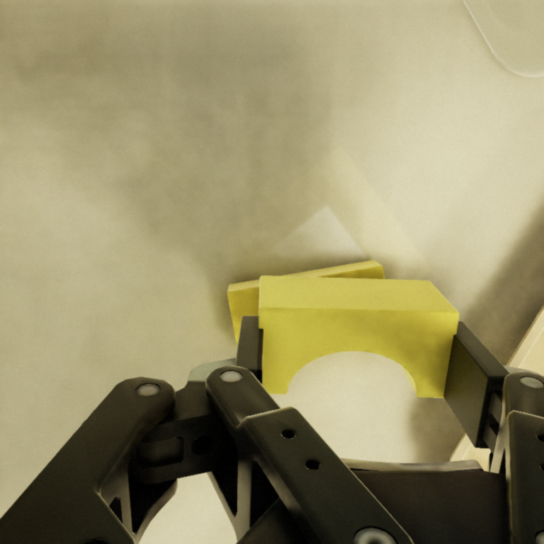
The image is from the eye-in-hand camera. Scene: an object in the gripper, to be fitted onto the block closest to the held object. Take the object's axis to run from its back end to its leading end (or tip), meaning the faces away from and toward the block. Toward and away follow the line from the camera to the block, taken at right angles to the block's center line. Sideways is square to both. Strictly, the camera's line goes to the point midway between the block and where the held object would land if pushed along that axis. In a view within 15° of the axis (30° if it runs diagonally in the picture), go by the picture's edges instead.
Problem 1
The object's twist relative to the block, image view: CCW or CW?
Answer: CW
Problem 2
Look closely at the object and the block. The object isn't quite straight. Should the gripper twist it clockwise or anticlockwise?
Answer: anticlockwise
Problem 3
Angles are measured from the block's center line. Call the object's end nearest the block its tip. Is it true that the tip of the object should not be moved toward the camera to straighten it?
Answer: Yes
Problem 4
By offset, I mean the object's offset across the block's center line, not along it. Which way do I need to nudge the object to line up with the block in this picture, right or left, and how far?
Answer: Left, 10.0 mm
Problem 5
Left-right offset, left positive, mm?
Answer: -10.0 mm
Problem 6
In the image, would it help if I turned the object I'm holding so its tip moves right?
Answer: No
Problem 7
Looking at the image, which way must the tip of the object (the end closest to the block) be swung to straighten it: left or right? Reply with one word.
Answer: left
